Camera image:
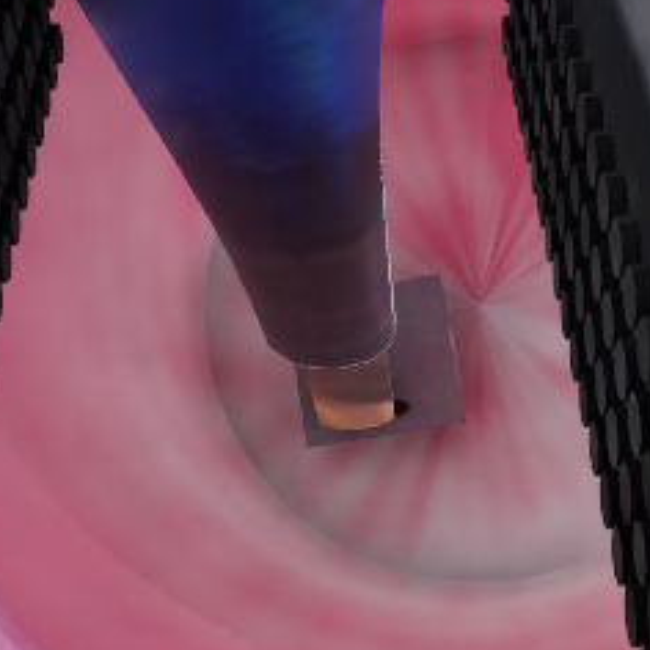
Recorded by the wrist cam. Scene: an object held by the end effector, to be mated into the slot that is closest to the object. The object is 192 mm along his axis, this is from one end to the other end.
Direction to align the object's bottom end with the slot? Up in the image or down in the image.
Up
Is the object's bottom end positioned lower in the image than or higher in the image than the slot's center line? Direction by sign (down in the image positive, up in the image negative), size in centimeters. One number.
0.27
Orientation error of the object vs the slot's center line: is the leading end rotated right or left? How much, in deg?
Left, 1°
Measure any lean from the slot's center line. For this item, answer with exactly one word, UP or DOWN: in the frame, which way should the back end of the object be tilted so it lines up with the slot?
DOWN
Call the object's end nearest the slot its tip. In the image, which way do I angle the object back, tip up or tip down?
Tip up
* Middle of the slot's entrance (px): (370,409)
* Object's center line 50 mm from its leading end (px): (338,334)
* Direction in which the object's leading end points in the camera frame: [-0.04, 0.36, 0.93]
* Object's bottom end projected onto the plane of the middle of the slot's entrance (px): (363,423)
